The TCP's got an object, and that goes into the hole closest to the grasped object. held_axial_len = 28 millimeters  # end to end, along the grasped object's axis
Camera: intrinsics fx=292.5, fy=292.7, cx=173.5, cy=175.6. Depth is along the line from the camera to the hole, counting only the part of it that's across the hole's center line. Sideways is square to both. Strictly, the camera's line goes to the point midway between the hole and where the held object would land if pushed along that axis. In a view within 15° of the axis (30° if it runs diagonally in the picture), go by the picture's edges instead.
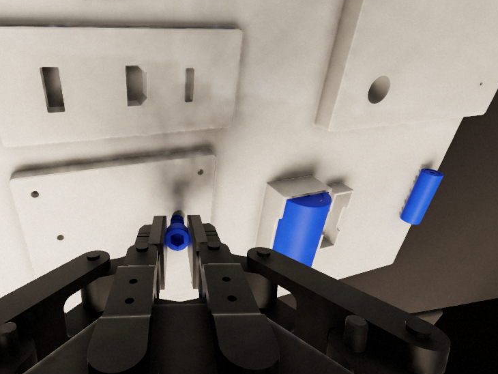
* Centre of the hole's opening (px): (178, 216)
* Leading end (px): (177, 220)
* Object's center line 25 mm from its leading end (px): (177, 237)
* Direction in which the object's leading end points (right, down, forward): [0.01, -0.20, 0.98]
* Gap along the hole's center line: 4.1 mm
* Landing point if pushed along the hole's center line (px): (175, 217)
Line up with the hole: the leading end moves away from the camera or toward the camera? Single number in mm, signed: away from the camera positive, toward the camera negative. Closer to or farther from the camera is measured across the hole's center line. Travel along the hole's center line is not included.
1.0
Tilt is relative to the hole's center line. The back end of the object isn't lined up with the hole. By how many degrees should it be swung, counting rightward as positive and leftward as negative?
+9°
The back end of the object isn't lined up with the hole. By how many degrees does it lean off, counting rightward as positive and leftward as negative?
-9°
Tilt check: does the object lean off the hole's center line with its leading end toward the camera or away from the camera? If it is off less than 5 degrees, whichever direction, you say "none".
Away
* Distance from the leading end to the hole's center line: 2.3 mm
